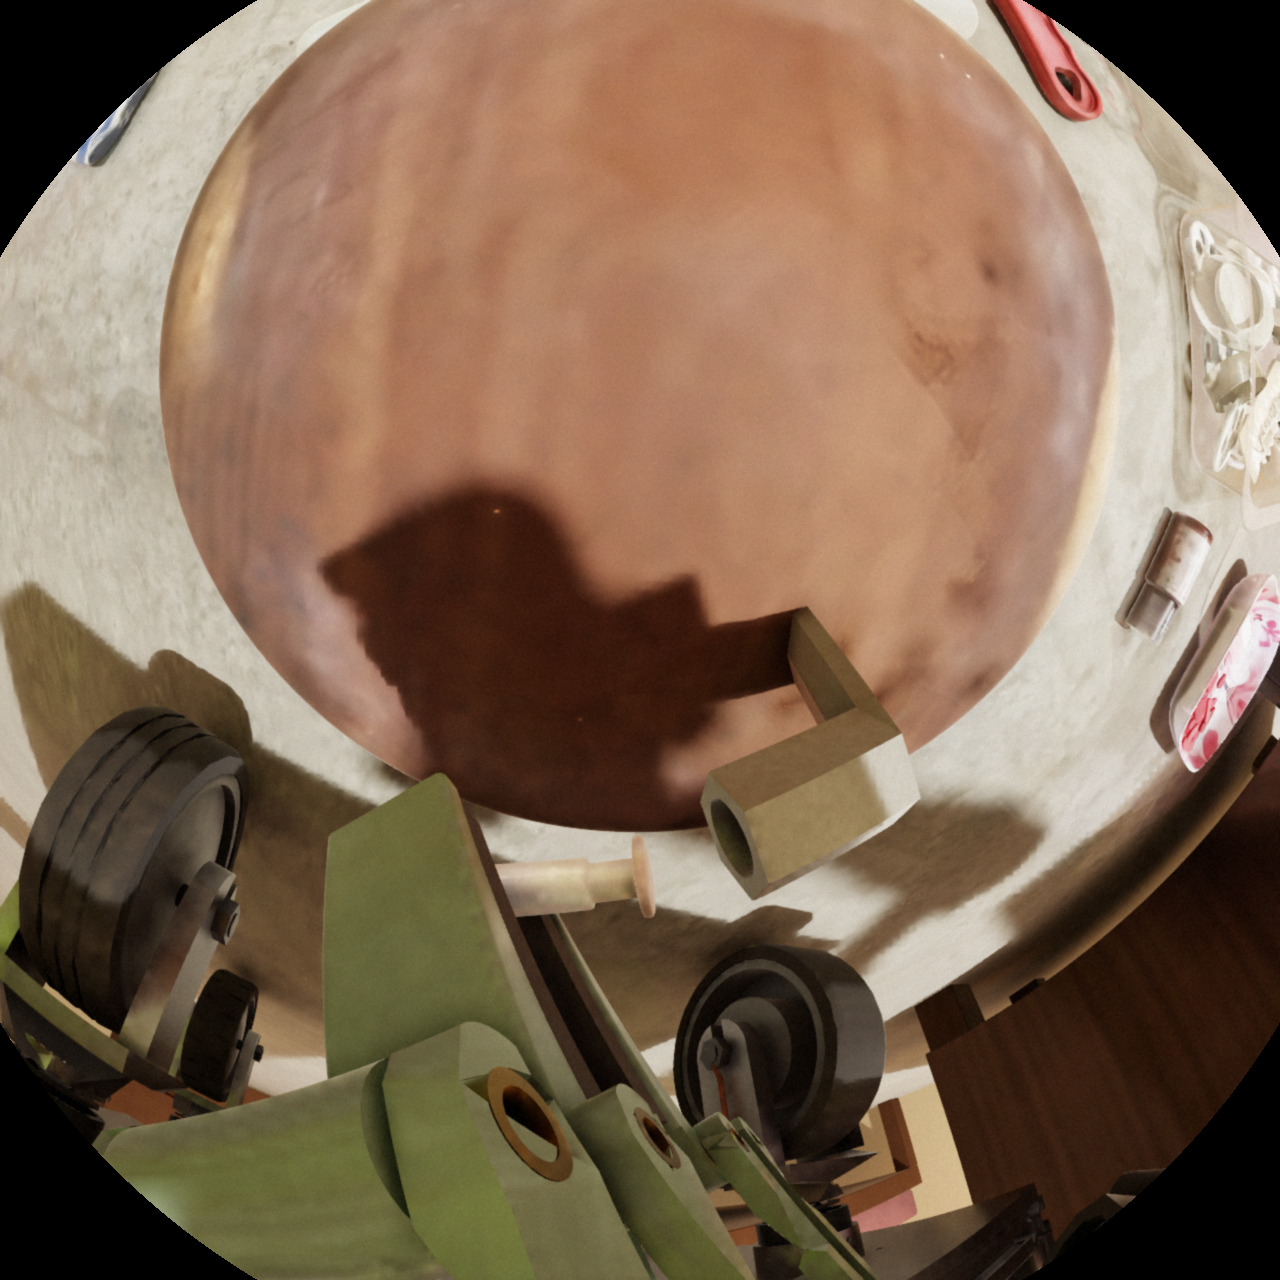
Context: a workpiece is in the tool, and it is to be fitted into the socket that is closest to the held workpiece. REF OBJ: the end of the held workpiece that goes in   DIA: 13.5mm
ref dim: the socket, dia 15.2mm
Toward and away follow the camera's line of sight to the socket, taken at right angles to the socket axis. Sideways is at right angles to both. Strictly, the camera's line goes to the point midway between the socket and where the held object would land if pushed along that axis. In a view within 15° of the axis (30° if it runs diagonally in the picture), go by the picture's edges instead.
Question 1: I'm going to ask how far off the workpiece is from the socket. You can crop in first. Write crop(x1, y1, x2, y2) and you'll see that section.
crop(430, 740, 830, 1140)
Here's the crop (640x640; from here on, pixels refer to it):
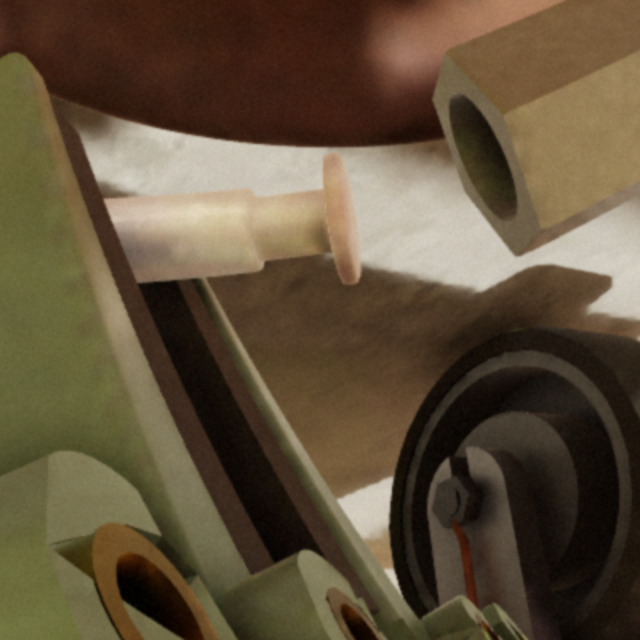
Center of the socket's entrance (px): (481, 158)
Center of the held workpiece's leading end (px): (354, 216)
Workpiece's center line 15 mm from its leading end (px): (207, 234)
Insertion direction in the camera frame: [0.92, -0.28, 0.26]
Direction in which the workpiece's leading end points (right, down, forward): [0.99, -0.17, -0.02]
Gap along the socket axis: 15.0 mm
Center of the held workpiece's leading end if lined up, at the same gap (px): (350, 213)
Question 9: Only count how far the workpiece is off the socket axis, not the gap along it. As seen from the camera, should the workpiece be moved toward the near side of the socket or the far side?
far
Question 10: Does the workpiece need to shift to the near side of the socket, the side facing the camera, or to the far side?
far
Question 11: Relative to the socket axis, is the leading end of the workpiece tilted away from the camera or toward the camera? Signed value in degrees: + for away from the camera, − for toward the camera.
-12
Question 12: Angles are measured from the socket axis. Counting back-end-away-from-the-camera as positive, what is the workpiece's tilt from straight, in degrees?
12 degrees
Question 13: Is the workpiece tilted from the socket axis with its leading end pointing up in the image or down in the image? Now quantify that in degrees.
13° down
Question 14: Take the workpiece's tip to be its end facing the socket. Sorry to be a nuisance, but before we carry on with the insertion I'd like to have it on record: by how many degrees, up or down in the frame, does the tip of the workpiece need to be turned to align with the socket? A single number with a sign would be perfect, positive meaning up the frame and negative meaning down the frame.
+13°
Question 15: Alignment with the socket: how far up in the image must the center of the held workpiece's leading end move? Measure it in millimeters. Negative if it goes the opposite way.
+0.5
